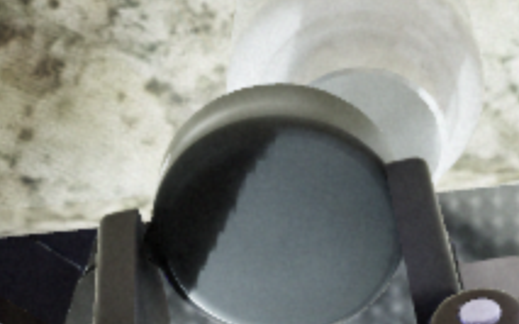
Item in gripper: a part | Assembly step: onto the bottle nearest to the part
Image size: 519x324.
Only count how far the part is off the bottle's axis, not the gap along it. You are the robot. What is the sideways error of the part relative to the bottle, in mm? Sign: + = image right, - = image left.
-14 mm
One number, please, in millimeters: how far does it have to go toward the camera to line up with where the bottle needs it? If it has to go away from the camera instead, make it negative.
-2 mm
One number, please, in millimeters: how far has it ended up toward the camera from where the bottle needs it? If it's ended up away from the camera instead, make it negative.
+2 mm
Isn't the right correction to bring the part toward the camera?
No
